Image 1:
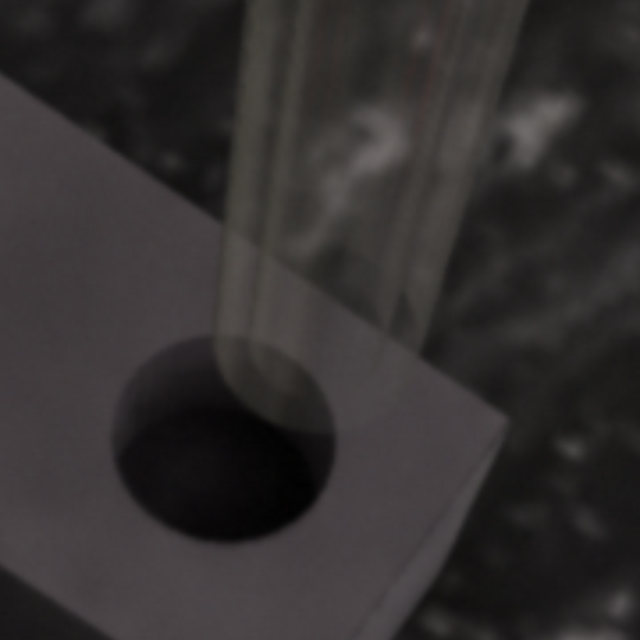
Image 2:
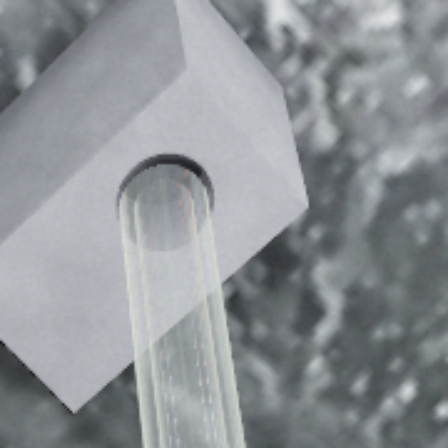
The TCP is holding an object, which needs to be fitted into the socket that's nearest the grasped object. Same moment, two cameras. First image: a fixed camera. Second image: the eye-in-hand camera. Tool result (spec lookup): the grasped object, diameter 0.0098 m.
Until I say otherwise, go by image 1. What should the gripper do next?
Move the object 3.4 mm left and 2.7 mm to the near side. Then push it straight in.
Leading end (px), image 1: (316, 337)
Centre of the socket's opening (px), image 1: (224, 437)
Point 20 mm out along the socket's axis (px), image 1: (248, 303)
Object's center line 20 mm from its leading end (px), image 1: (349, 176)
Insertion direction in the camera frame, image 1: [-0.30, 0.25, 0.92]
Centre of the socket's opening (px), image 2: (164, 203)
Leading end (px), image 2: (163, 208)
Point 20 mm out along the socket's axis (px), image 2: (177, 286)
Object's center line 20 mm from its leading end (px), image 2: (174, 297)
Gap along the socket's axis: 10.4 mm
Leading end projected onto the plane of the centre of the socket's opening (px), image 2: (157, 166)
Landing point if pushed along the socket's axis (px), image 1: (300, 404)
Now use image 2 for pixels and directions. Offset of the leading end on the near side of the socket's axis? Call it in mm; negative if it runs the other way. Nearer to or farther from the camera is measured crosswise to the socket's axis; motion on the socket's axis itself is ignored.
4.3
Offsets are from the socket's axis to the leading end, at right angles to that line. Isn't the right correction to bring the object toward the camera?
No
